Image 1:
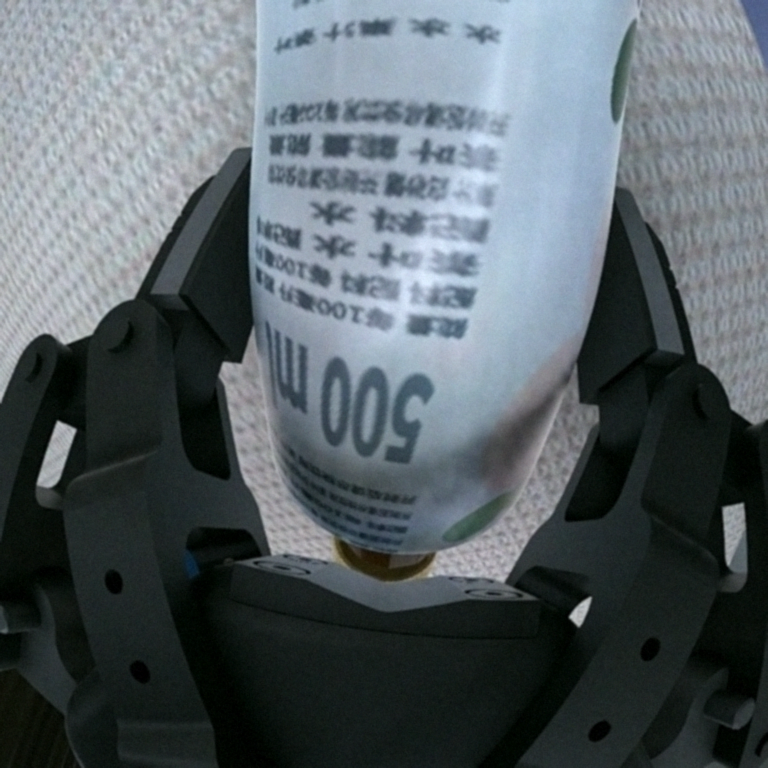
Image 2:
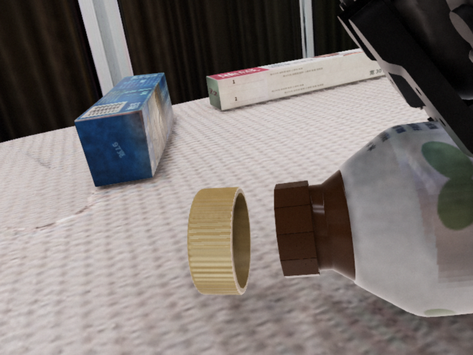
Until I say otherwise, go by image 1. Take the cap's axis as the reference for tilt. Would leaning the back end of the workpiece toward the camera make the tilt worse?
Yes
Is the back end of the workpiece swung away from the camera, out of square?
No
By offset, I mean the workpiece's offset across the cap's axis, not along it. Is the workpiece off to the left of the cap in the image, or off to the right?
It's off to the right.
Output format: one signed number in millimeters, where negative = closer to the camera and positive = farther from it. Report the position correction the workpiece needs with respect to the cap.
4
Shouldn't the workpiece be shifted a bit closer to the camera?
No
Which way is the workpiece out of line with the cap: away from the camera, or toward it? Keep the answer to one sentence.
It is out of line toward the camera.
